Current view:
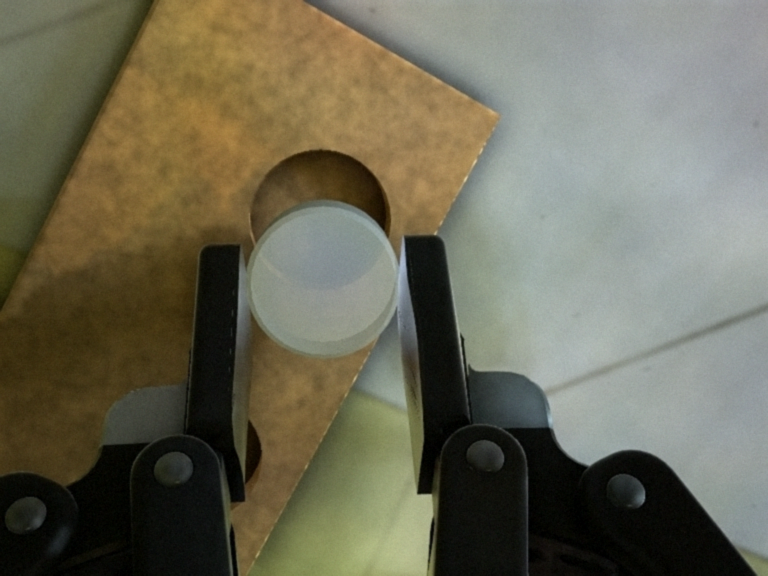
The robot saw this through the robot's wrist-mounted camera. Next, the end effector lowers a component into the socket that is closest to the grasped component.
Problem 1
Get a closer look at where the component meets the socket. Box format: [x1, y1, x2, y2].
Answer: [70, 110, 500, 540]
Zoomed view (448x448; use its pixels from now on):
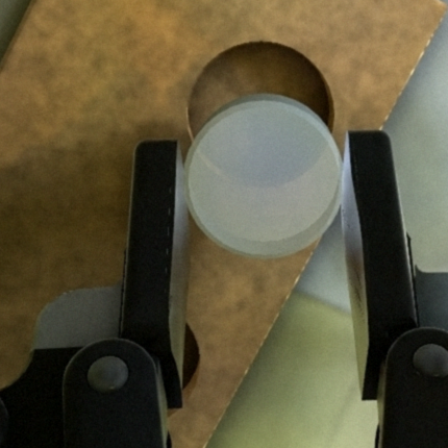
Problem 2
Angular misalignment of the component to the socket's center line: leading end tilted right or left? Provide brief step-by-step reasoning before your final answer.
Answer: Leading end at [264, 168]
10 mm back along its center line: [264, 178]
If it were straight, that would be at [268, 179]
The difference has a component of 3.7 px left
At about 5.91 px/mm, that's 3.7 / 5.91 = 0.6 mm
Its rear end leans asin(0.6 / 10) = 3° that way, so its leading end points right
Answer: right
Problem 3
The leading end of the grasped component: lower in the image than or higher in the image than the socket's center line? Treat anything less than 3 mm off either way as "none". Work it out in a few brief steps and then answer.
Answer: Leading end at [264, 168], socket at [261, 115]
Gap along the axis ≈ 9.5 mm
Pushed straight in, it lands at [261, 159]
Its miss has a component of 43.5 px toward the bottom of the picture
Scale that way ≈ 5.26 px/mm
Offset = 43.5 / 5.26 = 8.3 mm
Answer: lower
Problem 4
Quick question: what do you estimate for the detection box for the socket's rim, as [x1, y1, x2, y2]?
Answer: [187, 41, 333, 187]
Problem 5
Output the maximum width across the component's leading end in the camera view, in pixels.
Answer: 151
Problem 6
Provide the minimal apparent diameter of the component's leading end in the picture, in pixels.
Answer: 147
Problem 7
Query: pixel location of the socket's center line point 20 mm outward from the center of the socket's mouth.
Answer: [267, 131]
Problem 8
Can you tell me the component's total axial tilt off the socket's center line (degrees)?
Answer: 4
